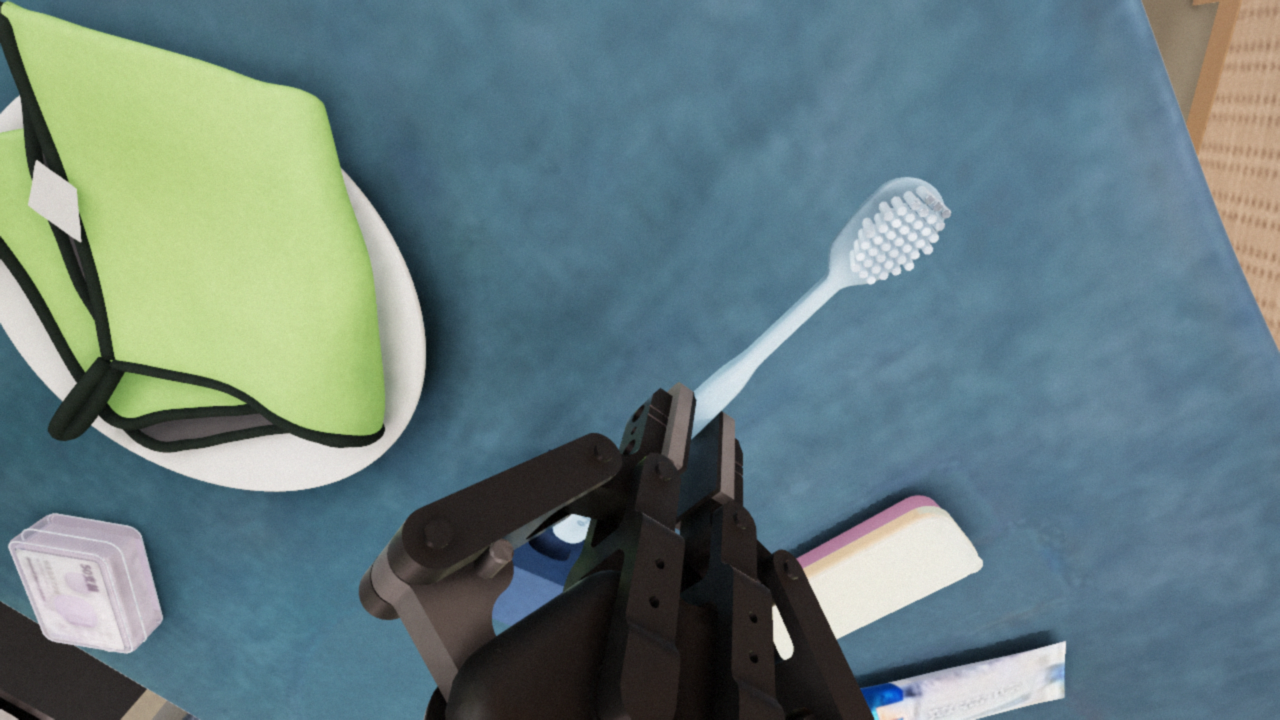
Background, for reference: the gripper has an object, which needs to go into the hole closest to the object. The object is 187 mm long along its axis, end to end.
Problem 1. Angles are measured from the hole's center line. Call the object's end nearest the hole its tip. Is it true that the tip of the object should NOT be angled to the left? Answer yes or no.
yes

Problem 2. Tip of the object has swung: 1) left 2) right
1

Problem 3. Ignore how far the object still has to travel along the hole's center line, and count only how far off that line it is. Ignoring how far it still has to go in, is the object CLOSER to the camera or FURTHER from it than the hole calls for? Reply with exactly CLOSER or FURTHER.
CLOSER

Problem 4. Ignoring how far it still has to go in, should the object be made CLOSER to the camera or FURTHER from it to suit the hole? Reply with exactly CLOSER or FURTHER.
FURTHER

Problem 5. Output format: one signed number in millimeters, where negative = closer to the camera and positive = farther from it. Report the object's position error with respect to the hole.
-6.9

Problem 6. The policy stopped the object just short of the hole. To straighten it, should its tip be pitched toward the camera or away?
Its tip should be pitched toward the camera.
